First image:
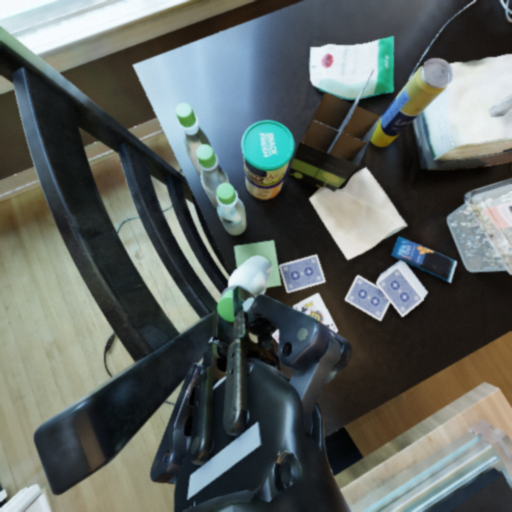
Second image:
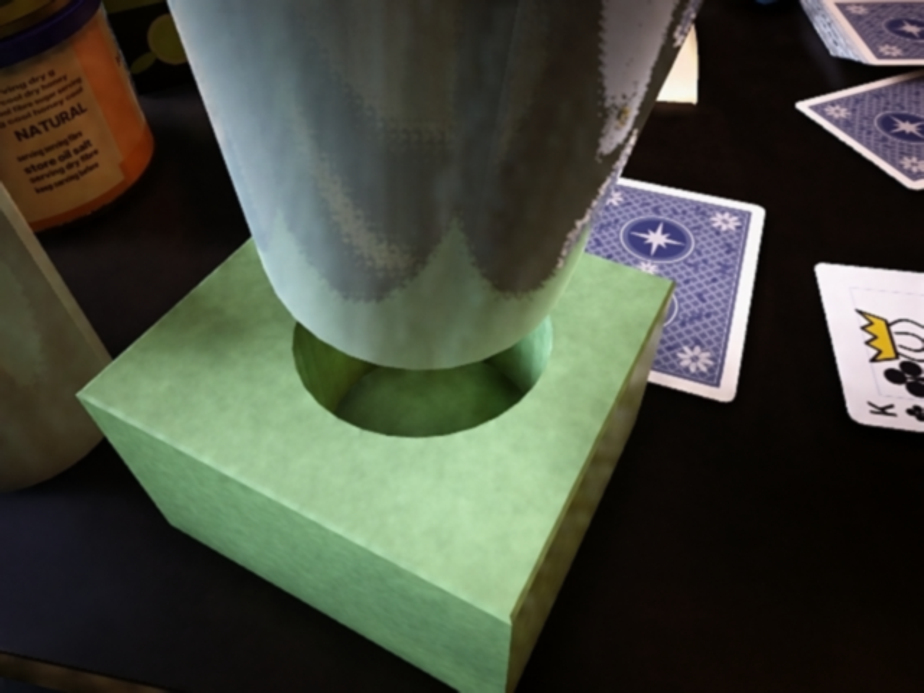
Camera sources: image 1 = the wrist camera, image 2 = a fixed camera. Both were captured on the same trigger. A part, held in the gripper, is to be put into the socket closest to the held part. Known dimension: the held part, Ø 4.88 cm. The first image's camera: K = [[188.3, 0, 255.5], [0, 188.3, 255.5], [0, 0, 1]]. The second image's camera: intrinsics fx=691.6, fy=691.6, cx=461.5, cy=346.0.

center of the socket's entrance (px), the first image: [259, 267]
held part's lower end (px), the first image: [258, 269]
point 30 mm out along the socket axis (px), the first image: [260, 266]
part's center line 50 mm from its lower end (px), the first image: [252, 276]
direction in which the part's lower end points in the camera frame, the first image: [0.17, -0.15, 0.97]
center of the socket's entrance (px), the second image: [422, 329]
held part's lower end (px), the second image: [420, 221]
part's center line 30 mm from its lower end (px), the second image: [428, 75]
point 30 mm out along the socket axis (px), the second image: [411, 203]
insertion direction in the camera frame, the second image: [0.02, 0.65, 0.76]
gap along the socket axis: 31.3 mm
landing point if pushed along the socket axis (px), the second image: [431, 353]
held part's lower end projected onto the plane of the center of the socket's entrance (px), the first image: [257, 270]
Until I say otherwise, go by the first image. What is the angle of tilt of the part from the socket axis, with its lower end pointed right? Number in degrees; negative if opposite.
+11
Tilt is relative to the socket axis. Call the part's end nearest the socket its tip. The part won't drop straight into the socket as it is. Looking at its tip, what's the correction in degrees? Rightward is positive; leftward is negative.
-11°
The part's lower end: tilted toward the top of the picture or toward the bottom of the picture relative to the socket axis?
up
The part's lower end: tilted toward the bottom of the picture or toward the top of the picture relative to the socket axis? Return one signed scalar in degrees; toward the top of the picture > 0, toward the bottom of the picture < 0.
+16
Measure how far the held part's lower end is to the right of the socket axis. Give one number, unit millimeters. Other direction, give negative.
-3.8
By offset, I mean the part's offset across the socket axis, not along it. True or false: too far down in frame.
True
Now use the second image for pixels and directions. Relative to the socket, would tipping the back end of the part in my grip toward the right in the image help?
No
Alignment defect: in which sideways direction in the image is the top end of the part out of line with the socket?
Right
